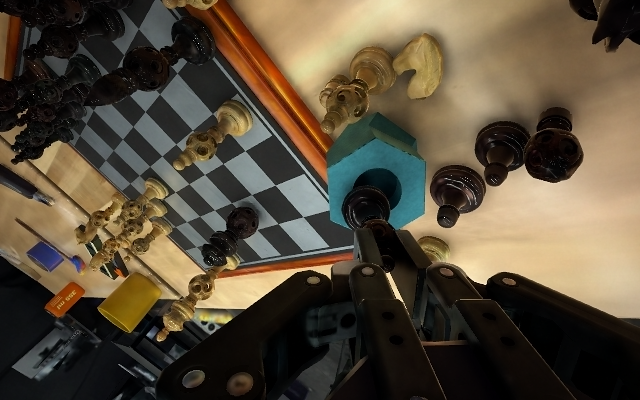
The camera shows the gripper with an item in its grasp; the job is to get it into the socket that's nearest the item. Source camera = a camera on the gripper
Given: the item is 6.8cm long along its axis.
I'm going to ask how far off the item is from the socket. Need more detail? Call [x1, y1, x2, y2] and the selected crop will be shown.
[270, 160, 420, 310]
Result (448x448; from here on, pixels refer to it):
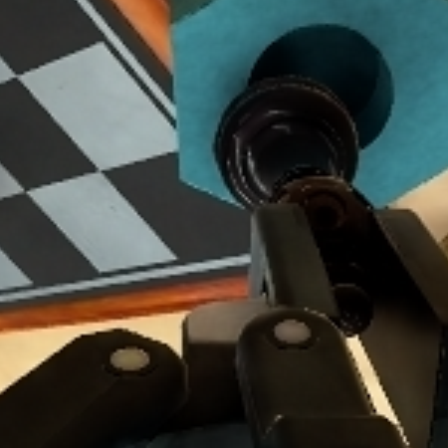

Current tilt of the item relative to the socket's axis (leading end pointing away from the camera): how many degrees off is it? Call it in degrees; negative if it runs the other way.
1

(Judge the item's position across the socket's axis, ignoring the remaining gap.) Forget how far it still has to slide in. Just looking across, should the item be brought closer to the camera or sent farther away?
closer

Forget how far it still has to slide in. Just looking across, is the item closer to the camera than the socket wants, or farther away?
farther away
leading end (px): (283, 142)
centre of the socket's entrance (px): (319, 96)
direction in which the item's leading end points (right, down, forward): [-0.01, -0.36, 0.93]
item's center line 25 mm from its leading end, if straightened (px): (298, 198)
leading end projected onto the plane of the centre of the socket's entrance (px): (282, 137)
